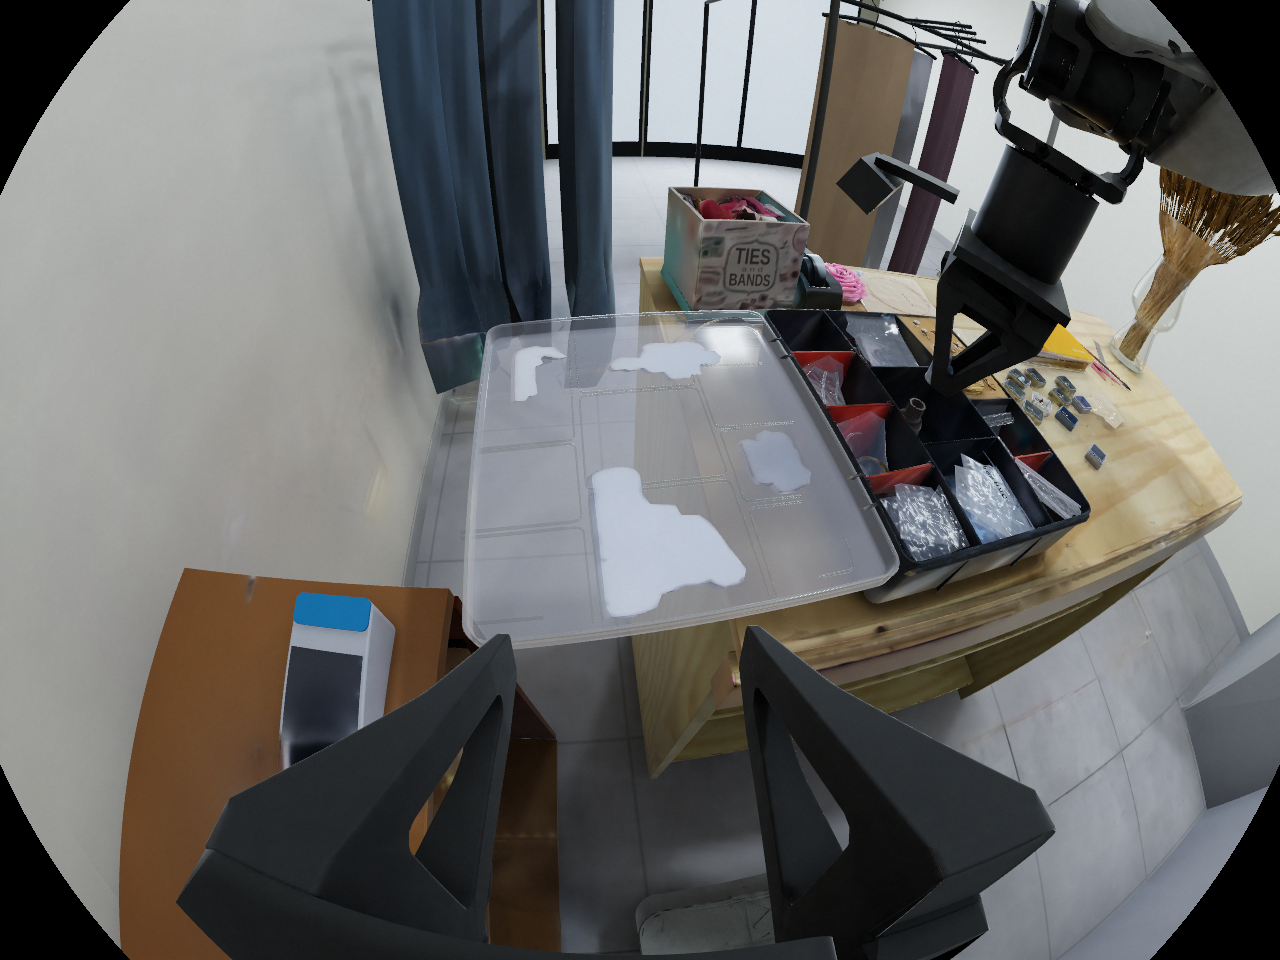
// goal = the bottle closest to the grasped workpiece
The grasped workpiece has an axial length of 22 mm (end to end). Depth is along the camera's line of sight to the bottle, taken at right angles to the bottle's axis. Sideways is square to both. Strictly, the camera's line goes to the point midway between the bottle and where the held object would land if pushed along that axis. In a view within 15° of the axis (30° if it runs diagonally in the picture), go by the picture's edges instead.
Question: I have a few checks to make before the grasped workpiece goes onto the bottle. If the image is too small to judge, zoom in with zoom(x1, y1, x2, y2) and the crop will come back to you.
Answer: zoom(880, 330, 980, 430)
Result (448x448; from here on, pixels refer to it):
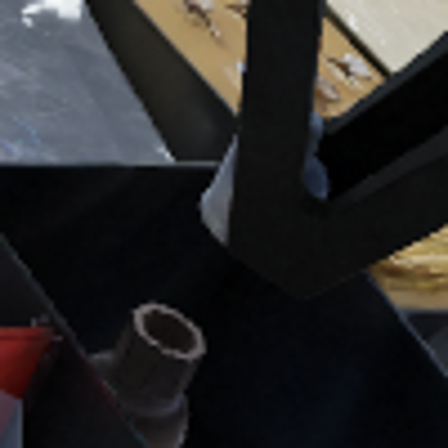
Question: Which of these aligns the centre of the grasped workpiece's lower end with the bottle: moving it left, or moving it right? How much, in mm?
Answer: left, 4 mm
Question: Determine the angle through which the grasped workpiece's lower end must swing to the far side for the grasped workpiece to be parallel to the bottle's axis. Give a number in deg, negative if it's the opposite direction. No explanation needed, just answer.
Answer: -3.7
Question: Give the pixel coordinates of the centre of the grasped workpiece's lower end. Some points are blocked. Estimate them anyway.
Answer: [250, 228]
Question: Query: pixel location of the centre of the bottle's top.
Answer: [169, 331]
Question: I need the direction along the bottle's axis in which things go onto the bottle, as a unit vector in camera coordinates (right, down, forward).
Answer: [-0.03, 0.64, 0.77]
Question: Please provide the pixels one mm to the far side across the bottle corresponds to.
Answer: 3.4
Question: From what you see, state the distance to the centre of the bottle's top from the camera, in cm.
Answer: 34.5 cm
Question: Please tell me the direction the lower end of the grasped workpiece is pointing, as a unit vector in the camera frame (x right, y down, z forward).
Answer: [0.02, 0.60, 0.80]
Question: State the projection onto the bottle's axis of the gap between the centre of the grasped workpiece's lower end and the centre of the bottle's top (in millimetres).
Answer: 22 mm
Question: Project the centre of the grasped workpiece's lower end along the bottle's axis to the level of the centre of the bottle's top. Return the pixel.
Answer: [193, 339]
